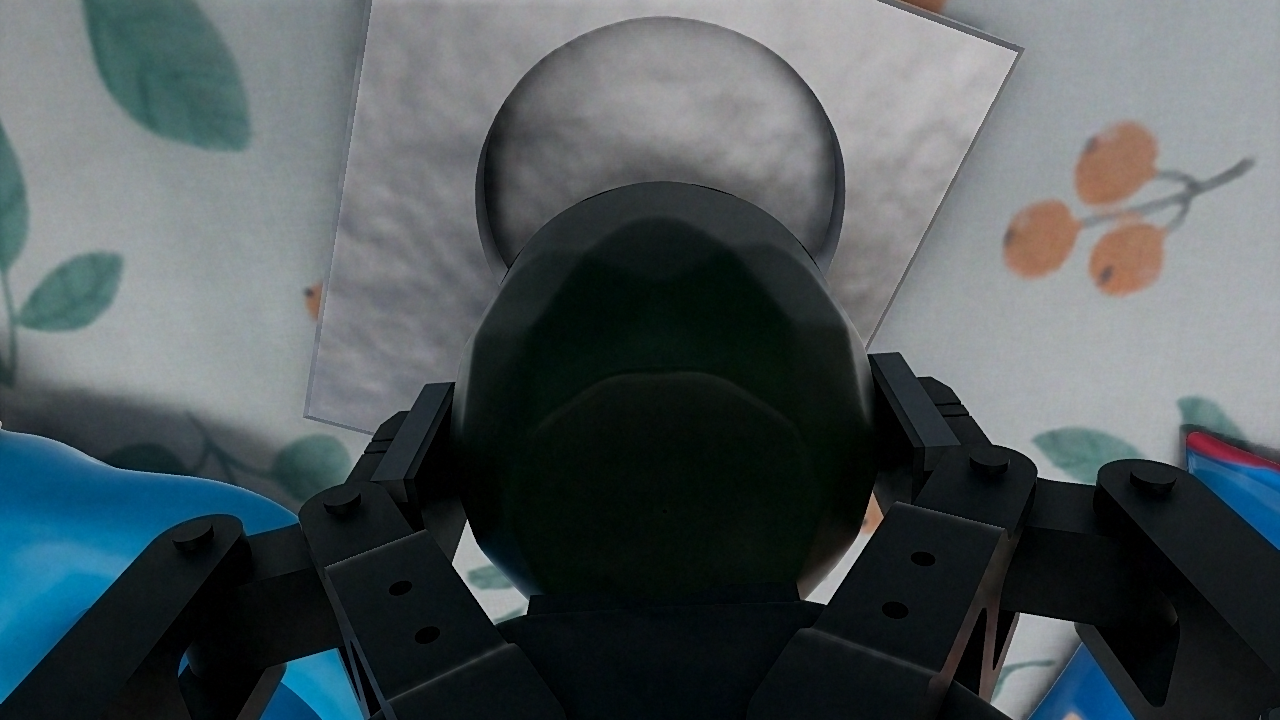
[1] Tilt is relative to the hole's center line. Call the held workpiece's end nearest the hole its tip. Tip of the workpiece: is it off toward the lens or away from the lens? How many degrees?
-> Away from the lens, 11°
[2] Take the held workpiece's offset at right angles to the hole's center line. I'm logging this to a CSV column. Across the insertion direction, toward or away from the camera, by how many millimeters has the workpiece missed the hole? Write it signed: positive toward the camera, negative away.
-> -29.0
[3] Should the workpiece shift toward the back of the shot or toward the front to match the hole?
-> Toward the front
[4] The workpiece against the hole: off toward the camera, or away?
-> away
